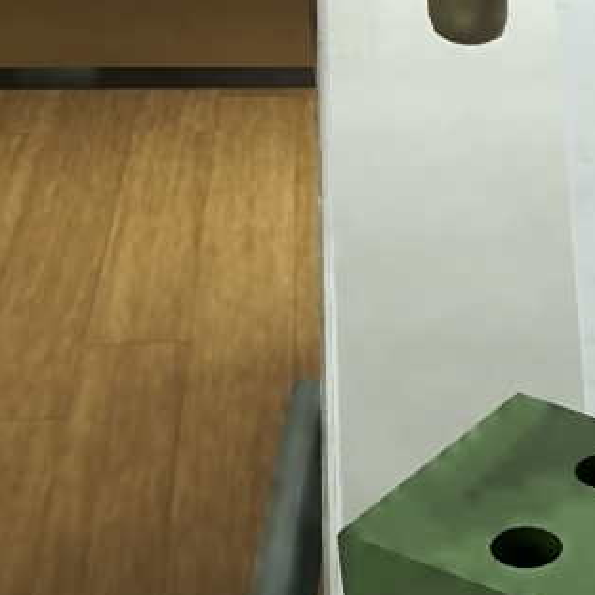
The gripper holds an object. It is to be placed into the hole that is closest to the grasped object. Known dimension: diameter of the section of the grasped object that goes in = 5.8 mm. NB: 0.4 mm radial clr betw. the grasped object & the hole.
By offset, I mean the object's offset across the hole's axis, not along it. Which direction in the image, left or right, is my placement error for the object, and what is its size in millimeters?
Left, 3.4 mm

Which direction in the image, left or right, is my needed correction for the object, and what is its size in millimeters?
Right, 3.4 mm

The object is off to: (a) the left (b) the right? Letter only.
a

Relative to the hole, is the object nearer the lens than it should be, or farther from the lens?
Farther
